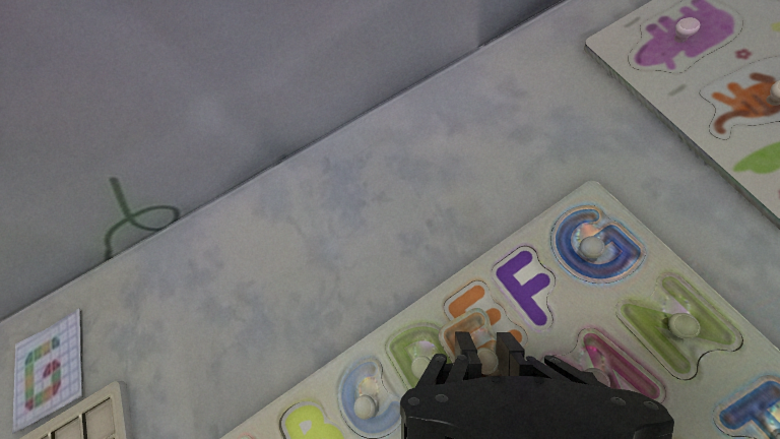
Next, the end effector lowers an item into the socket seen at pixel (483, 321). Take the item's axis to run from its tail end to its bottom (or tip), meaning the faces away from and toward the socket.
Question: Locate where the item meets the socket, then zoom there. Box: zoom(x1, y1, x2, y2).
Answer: zoom(350, 219, 570, 439)
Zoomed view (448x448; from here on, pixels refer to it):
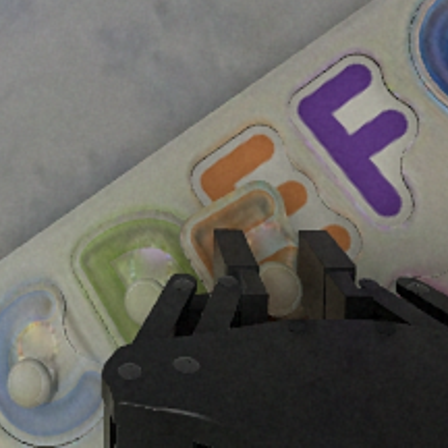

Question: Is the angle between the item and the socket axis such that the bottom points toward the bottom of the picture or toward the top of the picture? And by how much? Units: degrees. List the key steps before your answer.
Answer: Bottom at [267, 277]
10 mm back along its center line: [276, 274]
If it were straight, that would be at [265, 278]
The difference has a component of 3.3 px toward the top of the picture
At about 4.31 px/mm, that's 3.3 / 4.31 = 0.8 mm
Its tail end leans asin(0.8 / 10) = 5° that way, so its bottom points toward the bottom of the picture
Answer: 5° down

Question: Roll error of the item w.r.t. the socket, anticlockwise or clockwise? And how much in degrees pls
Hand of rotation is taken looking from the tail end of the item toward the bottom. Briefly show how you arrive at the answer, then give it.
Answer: Across its bottom, its midline runs from [216, 200] to [322, 361]
Matched to the socket, that would run from [212, 202] to [326, 358]
So it's rolled about 4° clockwise
Answer: 4° clockwise

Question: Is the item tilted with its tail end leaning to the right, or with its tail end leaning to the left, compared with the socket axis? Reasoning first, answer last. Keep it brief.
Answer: Bottom at [267, 277]
10 mm back along its center line: [276, 274]
If it were straight, that would be at [265, 278]
The difference has a component of 10.9 px to the right
At about 4.13 px/mm, that's 10.9 / 4.13 = 2.6 mm
Its tail end leans asin(2.6 / 10) = 15° that way, so its bottom points to the left
Answer: right

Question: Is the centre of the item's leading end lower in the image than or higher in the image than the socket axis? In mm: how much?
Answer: 18.3 mm lower

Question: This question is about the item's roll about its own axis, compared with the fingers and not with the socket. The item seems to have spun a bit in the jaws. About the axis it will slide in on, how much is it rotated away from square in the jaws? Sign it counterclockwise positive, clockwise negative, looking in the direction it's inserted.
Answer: 31°

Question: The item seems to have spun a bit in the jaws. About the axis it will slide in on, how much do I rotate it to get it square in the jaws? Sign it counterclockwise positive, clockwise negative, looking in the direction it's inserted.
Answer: -31°

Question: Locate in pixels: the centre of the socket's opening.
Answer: [271, 208]

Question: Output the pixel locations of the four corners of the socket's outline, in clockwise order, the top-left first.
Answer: [179, 175], [262, 112], [373, 245], [282, 314]

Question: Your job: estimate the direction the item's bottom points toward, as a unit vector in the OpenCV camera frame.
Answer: [0.01, 0.42, 0.91]

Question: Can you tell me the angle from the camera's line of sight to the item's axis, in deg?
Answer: 13

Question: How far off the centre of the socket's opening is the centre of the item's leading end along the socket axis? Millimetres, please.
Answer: Unclear when looking along the axis: roughly 5 to 29 mm. A look from the side would settle it.

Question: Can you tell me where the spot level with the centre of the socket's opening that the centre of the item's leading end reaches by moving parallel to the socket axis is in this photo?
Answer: [269, 276]
